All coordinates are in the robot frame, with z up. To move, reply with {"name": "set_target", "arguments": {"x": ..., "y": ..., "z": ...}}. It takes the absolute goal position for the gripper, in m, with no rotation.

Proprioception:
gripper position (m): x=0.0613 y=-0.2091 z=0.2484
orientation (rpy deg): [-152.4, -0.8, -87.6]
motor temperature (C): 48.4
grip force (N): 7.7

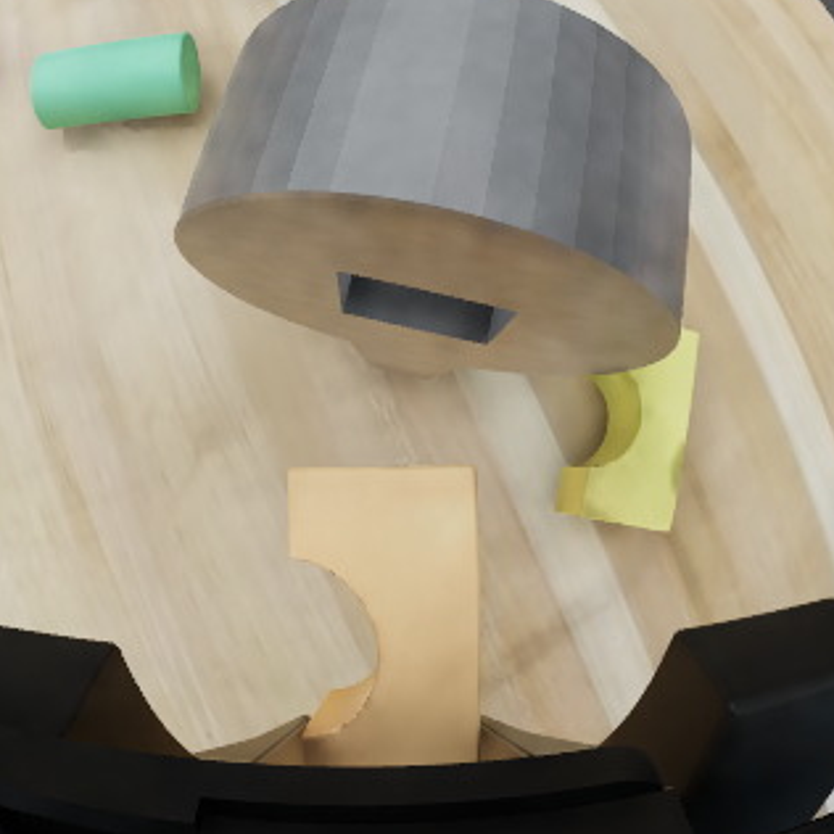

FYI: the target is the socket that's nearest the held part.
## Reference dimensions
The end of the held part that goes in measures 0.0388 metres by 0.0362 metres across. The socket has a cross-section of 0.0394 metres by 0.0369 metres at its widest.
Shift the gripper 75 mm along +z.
{"name": "set_target", "arguments": {"x": 0.0613, "y": -0.2091, "z": 0.3234}}
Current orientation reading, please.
[-152.4, -0.8, -87.6]
